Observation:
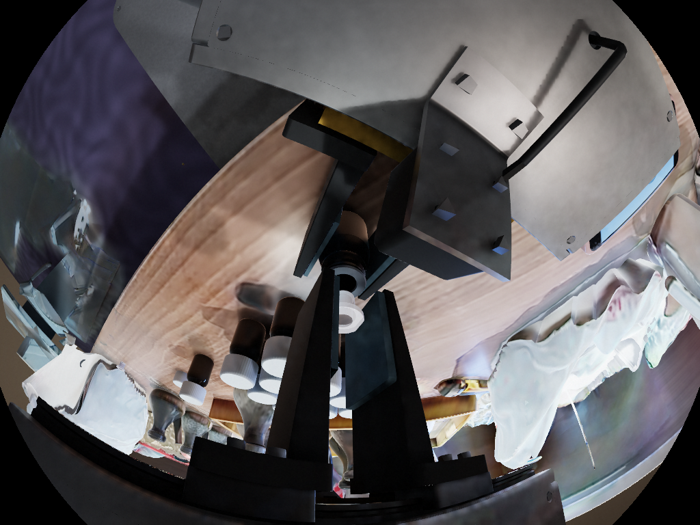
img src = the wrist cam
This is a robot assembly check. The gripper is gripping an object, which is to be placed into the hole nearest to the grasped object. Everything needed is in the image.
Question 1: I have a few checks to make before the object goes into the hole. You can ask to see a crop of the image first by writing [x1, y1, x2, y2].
[280, 250, 380, 350]
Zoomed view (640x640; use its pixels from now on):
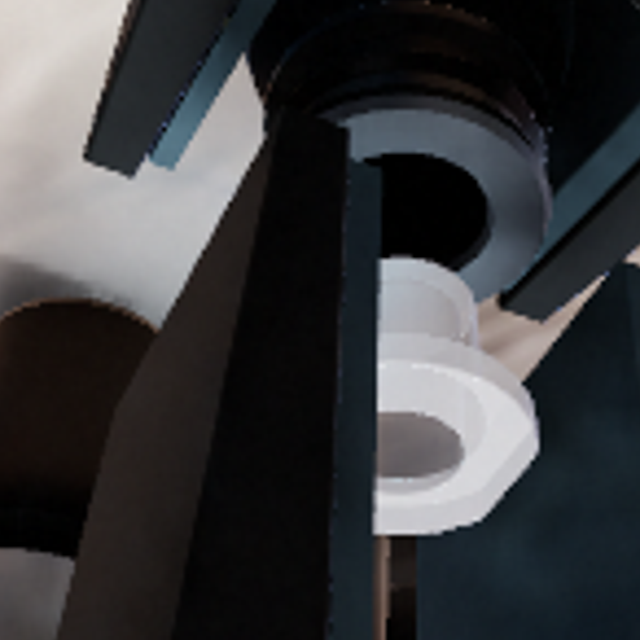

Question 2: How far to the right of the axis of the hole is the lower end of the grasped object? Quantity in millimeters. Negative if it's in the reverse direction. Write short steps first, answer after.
Leading end at [400, 310], hole at [405, 219]
Gap along the axis ≈ 2.4 mm
Pushed straight in, it lands at [401, 285]
Its miss has a component of 3.0 px left
Scale that way ≈ 15.09 px/mm
Offset = 3.0 / 15.09 = 0.2 mm
So: -0.2

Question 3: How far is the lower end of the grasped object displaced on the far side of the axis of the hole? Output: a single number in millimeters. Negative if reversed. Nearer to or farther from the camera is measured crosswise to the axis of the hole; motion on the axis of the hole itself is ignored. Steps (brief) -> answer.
Leading end at [400, 310], hole at [405, 219]
Gap along the axis ≈ 2.4 mm
Pushed straight in, it lands at [401, 285]
Its miss has a component of 65.4 px to the far side
Scale that way ≈ 10.93 px/mm
Offset = 65.4 / 10.93 = 6.0 mm
So: 6.0

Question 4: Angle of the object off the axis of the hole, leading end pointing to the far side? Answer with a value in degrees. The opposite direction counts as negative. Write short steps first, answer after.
Leading end at [400, 310]
10 mm back along its center line: [399, 424]
If it were straight, that would be at [398, 424]
The difference has a component of 0.1 px to the far side
At about 10.39 px/mm, that's 0.1 / 10.39 = 0.0 mm
Its tail end leans asin(0.0 / 10) = 0° that way
So: 0

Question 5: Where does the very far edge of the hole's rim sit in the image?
[404, 280]

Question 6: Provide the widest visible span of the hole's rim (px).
168

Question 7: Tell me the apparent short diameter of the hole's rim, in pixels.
123

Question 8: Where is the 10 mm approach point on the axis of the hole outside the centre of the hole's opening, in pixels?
[403, 330]

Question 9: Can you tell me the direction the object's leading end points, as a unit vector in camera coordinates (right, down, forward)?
[-0.01, -0.61, 0.79]
